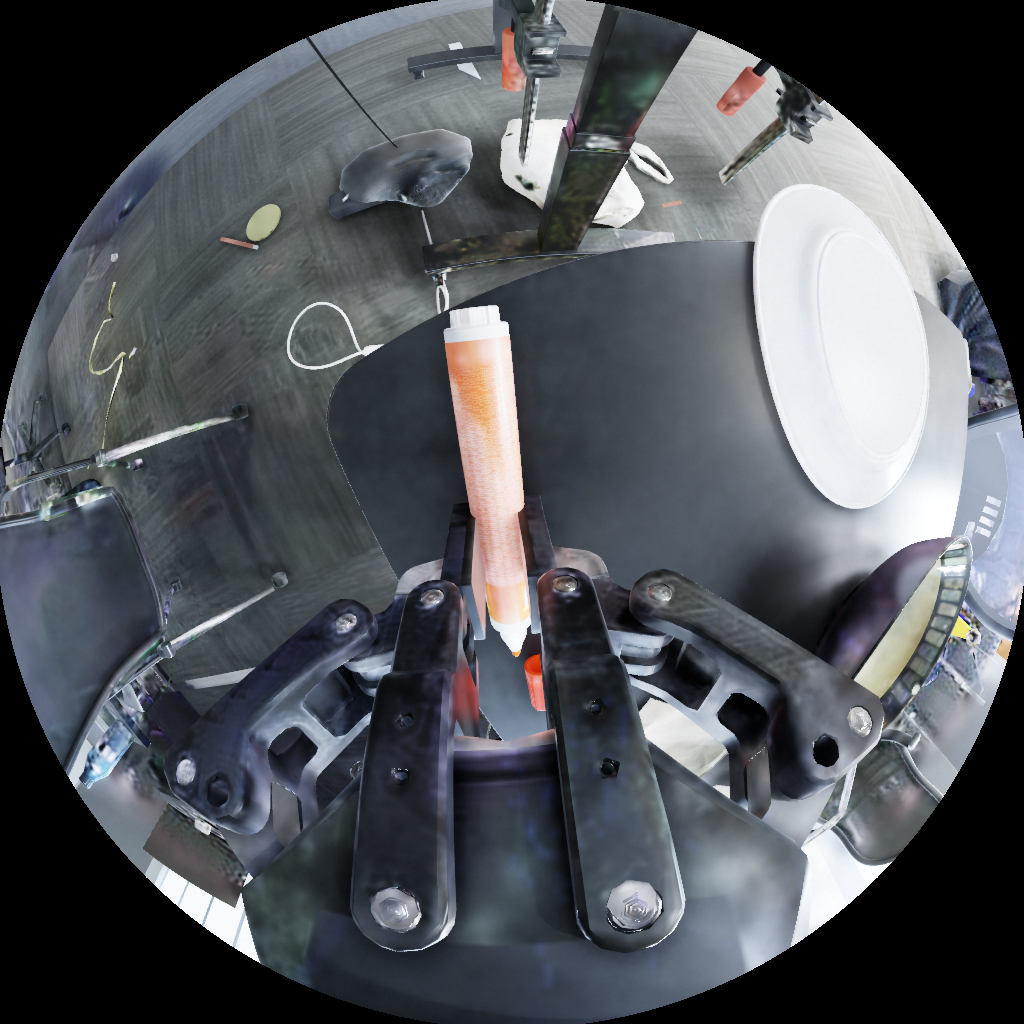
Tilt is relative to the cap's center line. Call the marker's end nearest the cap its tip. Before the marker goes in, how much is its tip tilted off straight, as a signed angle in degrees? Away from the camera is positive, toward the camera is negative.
+14°
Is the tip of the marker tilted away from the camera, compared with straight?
Yes
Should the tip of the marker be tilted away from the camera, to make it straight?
No
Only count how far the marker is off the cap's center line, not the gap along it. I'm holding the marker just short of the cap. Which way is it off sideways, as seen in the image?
Left.
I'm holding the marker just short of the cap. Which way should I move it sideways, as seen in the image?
Right.
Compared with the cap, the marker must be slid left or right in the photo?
Right
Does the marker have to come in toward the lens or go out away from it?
out
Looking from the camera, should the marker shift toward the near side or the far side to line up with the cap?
Far side
